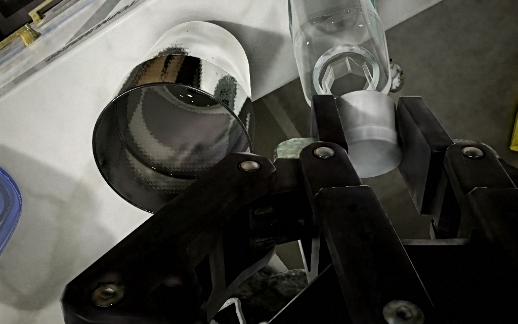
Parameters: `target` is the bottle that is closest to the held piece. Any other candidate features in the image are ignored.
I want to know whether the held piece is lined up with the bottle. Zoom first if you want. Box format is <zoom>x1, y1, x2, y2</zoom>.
<zoom>270, 40, 420, 190</zoom>
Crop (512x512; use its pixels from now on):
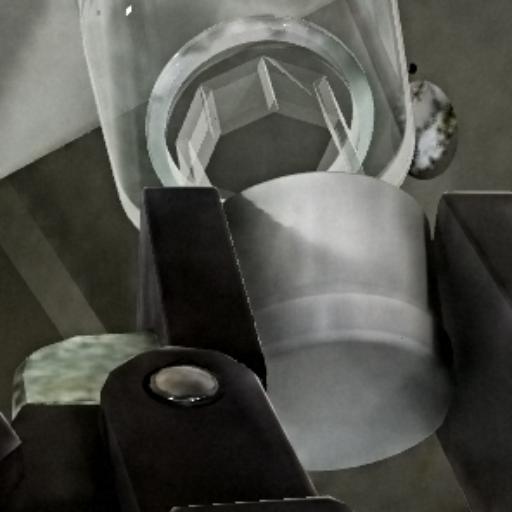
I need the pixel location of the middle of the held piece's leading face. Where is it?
(307, 246)
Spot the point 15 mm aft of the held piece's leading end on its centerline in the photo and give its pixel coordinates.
(324, 375)
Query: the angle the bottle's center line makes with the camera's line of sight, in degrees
27°
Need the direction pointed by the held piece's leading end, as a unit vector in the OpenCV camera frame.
[0.00, -0.85, 0.53]
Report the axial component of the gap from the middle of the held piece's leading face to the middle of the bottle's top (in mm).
10.7 mm
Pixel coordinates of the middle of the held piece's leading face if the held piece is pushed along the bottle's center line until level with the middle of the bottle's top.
(294, 196)
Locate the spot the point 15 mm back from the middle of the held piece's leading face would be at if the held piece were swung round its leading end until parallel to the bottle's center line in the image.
(329, 326)
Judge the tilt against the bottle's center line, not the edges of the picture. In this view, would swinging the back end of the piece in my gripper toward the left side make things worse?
Yes
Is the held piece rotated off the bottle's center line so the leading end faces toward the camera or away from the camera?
Toward
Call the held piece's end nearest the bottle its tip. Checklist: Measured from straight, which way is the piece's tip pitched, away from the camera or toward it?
The tip is pitched 23° toward the camera.
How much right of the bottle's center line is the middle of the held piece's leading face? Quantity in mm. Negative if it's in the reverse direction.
1.6
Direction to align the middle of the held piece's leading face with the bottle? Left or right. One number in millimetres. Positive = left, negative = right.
1.6
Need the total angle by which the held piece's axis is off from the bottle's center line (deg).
24°
